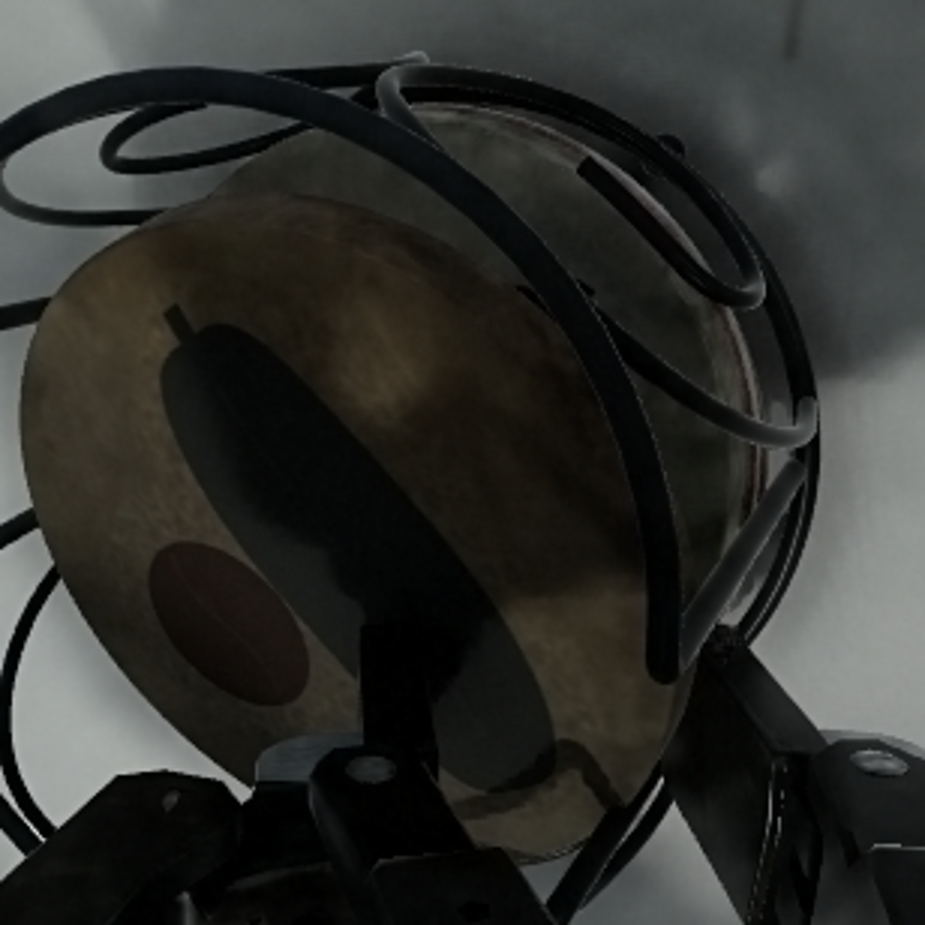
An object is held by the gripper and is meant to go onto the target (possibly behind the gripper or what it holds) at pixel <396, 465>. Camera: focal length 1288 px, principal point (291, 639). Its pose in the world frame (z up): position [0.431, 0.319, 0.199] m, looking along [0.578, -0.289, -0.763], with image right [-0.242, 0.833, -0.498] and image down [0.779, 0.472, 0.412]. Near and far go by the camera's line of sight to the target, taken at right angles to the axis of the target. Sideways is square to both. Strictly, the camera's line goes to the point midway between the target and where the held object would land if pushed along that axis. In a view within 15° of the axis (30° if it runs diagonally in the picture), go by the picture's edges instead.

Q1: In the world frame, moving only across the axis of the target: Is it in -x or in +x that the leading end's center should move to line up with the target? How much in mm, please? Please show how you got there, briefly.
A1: Move down in the image ≈ -5.2 mm, along [0.51, 0.86, 0.00]
Move away from the camera ≈ 1.3 mm, along [0.86, -0.51, 0.00]
x: -5.2 × 0.51 + 1.3 × 0.86 = -1.5 mm
Answer: -x, 1.5 mm
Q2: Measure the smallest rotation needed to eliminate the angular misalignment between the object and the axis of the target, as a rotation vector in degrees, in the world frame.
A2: [0, -13, 0]
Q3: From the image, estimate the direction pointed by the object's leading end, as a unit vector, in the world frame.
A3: [-0.23, 0.00, -0.97]
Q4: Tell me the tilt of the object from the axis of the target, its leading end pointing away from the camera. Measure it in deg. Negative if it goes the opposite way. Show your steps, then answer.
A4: Leading end at (343, 549)
10 mm back along its center line: (304, 590)
If it were straight, that would be at (307, 576)
The difference has a component of 11.9 px away from the camera
At about 5.98 px/mm, that's 11.9 / 5.98 = 2.0 mm
Its back end leans asin(2.0 / 10) = 12° that way, so its leading end points towards the camera
Answer: -12
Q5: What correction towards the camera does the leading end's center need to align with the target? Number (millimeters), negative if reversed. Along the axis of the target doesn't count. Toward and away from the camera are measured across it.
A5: -1.3
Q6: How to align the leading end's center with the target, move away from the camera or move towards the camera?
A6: away
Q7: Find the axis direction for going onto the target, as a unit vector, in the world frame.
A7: [0.00, 0.00, -1.00]
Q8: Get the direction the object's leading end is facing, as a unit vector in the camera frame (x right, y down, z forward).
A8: [0.54, -0.58, 0.61]
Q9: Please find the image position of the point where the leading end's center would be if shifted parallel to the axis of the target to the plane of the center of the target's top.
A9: (422, 488)
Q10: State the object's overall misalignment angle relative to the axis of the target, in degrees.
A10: 13°
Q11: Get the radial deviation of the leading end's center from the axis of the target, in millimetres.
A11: 5.3 mm
